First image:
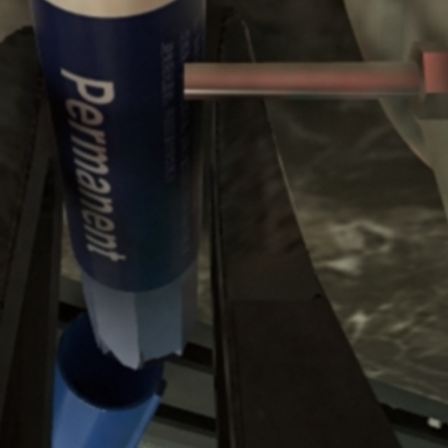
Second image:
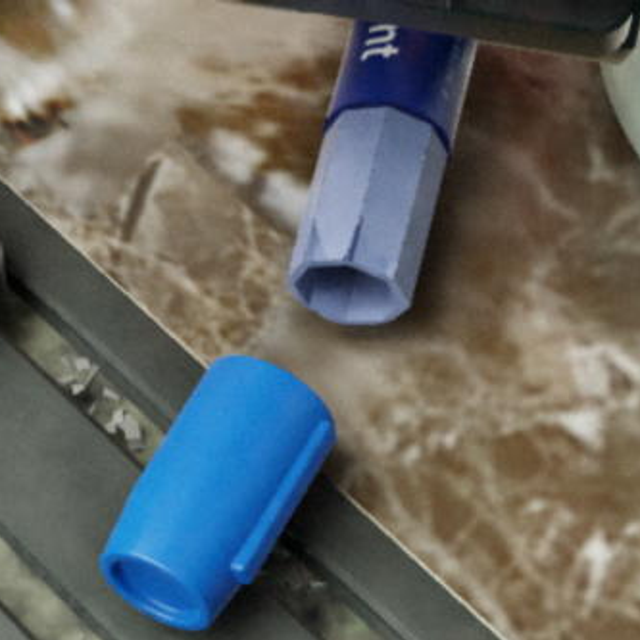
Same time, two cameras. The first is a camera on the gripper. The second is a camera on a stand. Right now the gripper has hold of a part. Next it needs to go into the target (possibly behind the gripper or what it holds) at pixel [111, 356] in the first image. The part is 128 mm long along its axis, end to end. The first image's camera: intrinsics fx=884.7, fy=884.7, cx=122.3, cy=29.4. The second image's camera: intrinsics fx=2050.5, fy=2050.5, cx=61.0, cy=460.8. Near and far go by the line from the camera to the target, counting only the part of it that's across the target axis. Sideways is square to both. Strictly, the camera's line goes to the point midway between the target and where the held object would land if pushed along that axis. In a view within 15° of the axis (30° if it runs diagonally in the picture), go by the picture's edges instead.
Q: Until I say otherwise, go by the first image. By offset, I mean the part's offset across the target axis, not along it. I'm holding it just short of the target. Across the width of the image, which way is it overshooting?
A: To the right.
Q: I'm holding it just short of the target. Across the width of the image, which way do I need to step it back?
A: To the left.
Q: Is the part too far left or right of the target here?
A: right
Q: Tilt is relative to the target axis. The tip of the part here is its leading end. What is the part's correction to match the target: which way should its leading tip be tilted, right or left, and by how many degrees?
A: Left, 12 degrees
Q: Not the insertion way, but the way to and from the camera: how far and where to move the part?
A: 2 mm farther from the camera
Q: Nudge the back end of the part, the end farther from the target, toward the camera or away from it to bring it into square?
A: Away from it
